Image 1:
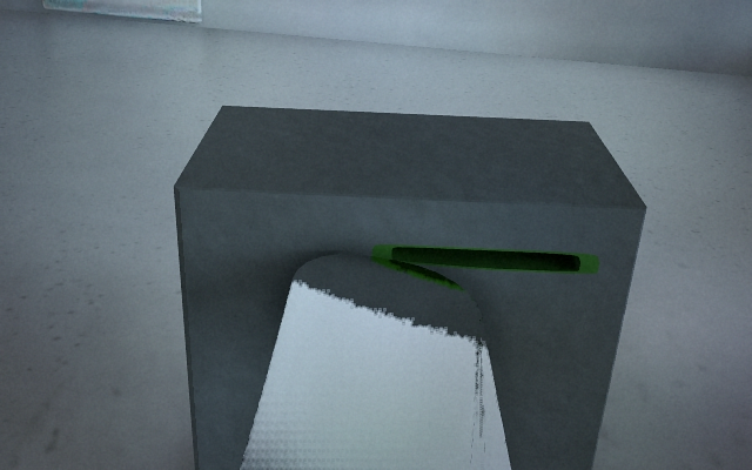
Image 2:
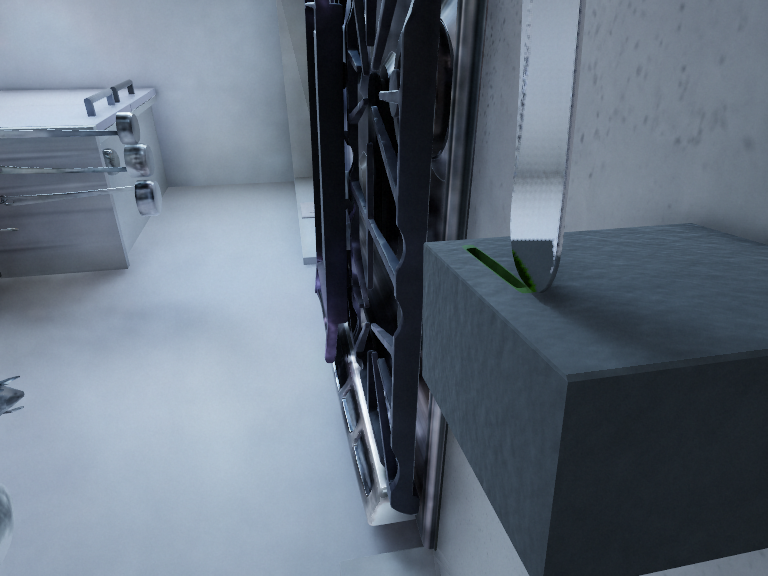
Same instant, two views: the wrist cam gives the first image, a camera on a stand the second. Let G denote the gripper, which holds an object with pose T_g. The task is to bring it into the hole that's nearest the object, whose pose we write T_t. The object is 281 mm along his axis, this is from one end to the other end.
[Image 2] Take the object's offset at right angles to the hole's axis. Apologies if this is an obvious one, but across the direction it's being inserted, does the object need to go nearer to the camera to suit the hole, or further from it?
further
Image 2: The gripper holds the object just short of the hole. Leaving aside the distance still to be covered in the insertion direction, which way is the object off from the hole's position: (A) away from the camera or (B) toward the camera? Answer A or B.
B
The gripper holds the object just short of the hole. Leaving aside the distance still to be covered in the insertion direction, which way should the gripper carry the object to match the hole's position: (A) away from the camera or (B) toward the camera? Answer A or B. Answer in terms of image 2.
A
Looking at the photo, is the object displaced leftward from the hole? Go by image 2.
No
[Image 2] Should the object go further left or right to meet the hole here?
left
